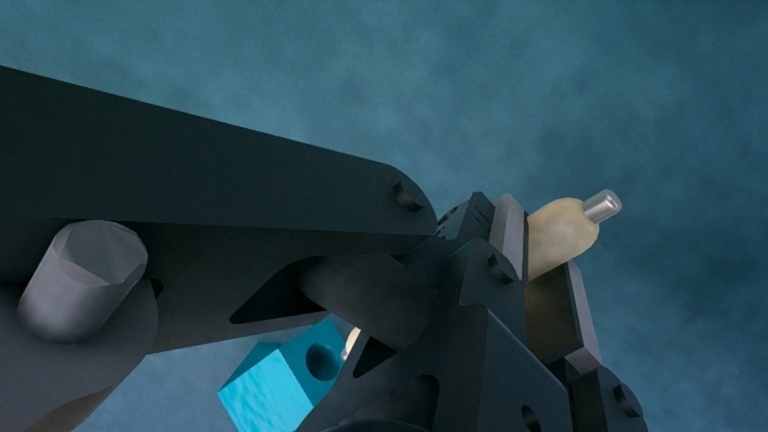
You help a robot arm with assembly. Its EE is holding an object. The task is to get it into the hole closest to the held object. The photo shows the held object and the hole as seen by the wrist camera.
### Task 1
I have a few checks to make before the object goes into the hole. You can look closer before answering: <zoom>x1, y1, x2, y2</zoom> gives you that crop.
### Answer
<zoom>260, 310, 380, 430</zoom>
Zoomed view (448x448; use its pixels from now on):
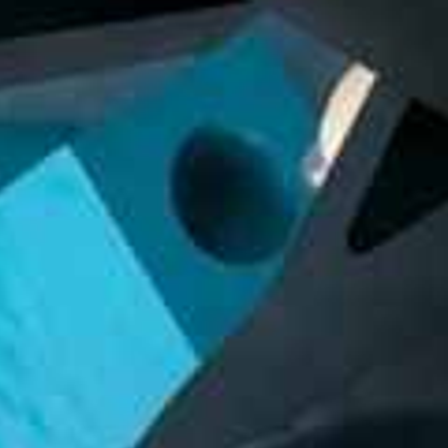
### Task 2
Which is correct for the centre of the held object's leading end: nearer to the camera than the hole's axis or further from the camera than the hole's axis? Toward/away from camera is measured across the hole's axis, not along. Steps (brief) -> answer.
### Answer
Leading end at (314, 175), hole at (235, 191)
Gap along the axis ≈ 15.3 mm
Pushed straight in, it lands at (226, 227)
Its miss has a component of 24.6 px nearer to the camera
Scale that way ≈ 8.75 px/mm
Offset = 24.6 / 8.75 = 2.8 mm
Final answer: nearer
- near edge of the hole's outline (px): (180, 223)
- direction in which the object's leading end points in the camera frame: [-0.61, 0.52, 0.60]
